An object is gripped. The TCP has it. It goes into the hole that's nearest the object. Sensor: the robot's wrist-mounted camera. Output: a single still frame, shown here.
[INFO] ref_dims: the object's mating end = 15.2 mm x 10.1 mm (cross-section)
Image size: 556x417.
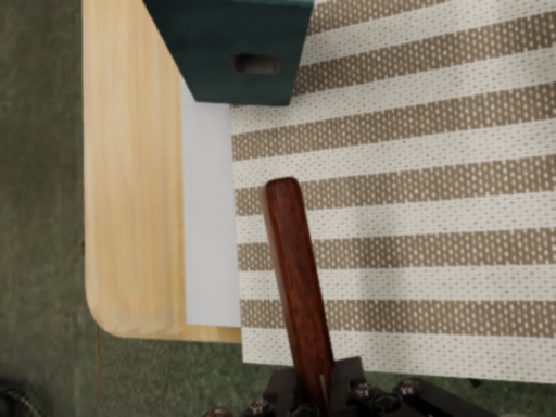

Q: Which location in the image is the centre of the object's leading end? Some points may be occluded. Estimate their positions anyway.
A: [277, 178]
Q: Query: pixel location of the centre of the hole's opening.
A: [255, 64]
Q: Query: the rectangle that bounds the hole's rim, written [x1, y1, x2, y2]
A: [232, 54, 277, 74]
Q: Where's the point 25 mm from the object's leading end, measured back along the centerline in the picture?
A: [293, 265]
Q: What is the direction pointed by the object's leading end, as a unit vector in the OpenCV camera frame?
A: [-0.19, -0.98, 0.05]
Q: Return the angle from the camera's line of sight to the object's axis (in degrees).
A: 84°
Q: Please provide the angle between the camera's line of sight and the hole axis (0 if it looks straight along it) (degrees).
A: 73°
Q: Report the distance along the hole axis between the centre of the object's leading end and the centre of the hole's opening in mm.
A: 34.1 mm
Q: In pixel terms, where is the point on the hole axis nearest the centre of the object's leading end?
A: [249, 179]
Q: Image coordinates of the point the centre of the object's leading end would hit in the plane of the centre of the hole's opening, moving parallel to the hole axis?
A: [283, 58]
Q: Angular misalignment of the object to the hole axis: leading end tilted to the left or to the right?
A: left
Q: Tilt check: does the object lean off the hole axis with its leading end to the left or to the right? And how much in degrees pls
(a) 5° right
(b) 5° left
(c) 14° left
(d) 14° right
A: c
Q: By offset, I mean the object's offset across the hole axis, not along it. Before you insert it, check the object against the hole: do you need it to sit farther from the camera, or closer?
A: Farther
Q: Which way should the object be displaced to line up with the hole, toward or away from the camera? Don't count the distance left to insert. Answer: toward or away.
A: away
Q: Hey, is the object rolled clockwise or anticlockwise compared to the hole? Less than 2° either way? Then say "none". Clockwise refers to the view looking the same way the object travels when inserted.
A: clockwise
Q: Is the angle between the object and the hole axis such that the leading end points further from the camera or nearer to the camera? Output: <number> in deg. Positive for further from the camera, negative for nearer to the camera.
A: 1
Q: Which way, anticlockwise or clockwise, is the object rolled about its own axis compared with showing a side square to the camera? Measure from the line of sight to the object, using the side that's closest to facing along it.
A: clockwise
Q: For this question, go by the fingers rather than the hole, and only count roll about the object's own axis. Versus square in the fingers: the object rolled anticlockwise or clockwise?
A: clockwise
